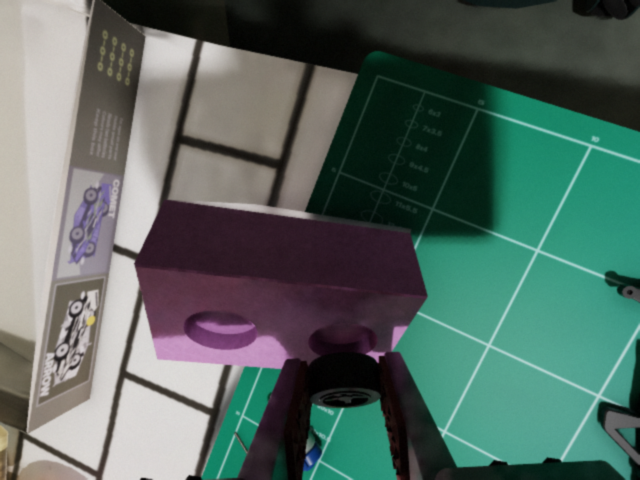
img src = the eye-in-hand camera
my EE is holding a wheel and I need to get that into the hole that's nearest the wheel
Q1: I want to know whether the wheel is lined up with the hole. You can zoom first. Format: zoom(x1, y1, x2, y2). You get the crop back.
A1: zoom(260, 280, 410, 430)
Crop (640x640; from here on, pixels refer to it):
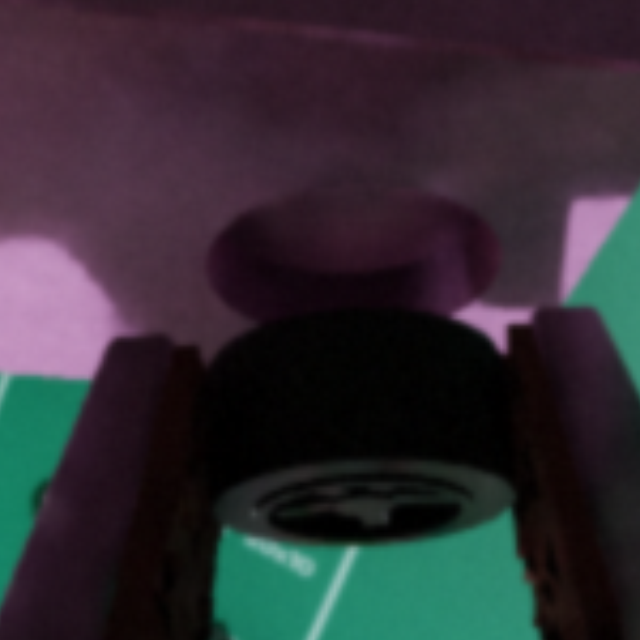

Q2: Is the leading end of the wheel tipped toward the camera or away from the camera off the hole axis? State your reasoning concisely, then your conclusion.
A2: Leading end at [353, 363]
10 mm back along its center line: [362, 492]
If it were straight, that would be at [361, 487]
The difference has a component of 6.5 px away from the camera
At about 5.45 px/mm, that's 6.5 / 5.45 = 1.2 mm
Its tail end leans asin(1.2 / 10) = 7° that way, so its leading end points toward the camera
Answer: Toward

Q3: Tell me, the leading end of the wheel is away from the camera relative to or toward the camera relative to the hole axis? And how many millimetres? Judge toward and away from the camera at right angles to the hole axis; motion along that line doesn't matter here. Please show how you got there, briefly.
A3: Leading end at [353, 363], hole at [353, 266]
Gap along the axis ≈ 12.6 mm
Pushed straight in, it lands at [345, 225]
Its miss has a component of 41.4 px toward the camera
Scale that way ≈ 5.97 px/mm
Offset = 41.4 / 5.97 = 6.9 mm
Answer: Toward, 6.9 mm
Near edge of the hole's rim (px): [348, 184]
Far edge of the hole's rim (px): [357, 338]
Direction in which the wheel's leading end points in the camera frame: [-0.03, -0.78, 0.63]
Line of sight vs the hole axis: 60°
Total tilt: 7°
